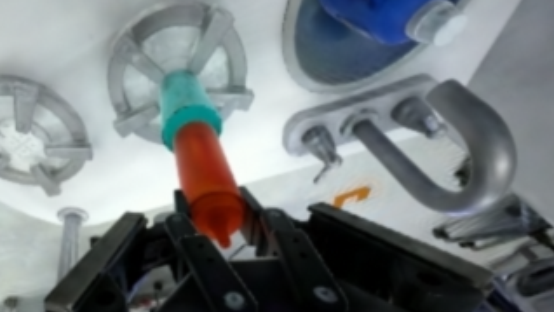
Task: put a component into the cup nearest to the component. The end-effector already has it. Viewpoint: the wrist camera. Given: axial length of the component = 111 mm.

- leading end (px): [194, 141]
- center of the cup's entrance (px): [192, 133]
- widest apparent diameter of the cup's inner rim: 59 px
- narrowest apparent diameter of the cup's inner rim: 47 px
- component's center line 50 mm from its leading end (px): [204, 176]
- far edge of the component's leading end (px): [200, 160]
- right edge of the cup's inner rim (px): [221, 123]
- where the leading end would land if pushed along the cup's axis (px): [193, 138]
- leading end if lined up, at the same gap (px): [193, 136]
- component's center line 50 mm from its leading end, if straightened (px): [207, 187]

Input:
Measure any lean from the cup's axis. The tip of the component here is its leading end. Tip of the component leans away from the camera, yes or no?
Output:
Yes

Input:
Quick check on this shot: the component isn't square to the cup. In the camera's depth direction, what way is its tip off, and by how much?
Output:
Away from the camera, 12°

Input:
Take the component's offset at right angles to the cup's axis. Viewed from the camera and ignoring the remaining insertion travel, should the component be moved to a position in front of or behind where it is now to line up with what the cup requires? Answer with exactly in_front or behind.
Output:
in_front

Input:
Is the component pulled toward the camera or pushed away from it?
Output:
pushed

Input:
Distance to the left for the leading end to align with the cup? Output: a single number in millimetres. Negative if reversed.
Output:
0.0
